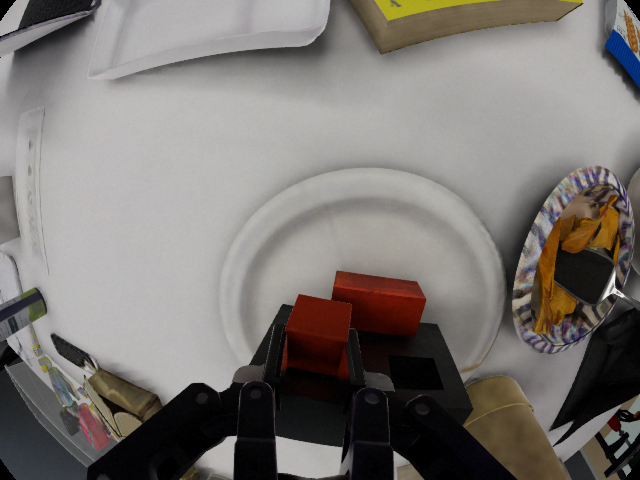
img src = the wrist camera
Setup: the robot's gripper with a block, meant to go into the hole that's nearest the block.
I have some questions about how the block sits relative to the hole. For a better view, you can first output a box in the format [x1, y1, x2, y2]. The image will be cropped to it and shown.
[250, 270, 390, 410]
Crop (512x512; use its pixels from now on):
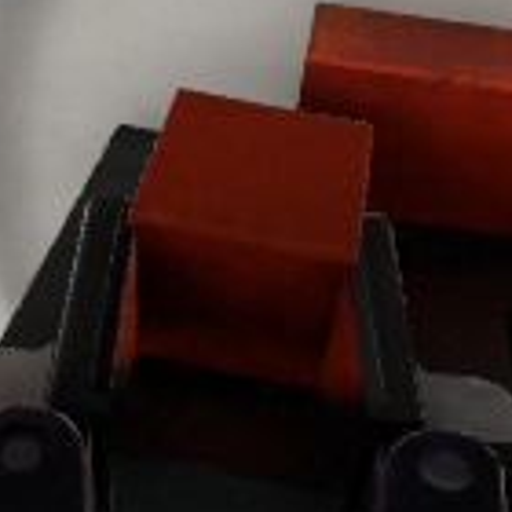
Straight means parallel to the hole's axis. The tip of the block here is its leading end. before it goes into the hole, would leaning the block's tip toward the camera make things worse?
no
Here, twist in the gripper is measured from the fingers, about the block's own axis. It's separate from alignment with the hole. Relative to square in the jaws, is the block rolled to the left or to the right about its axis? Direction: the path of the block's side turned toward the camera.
Left
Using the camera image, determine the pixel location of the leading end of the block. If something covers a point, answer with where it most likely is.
(239, 300)
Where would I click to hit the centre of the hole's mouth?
(223, 330)
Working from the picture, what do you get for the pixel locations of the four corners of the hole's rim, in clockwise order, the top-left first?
(148, 259), (327, 289), (312, 411), (103, 373)
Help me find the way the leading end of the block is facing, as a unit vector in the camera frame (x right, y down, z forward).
[-0.11, 0.89, 0.45]
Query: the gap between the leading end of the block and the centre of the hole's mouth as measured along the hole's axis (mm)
5.1
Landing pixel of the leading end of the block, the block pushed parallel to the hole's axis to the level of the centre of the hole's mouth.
(235, 325)
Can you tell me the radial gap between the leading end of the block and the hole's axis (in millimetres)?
2.4
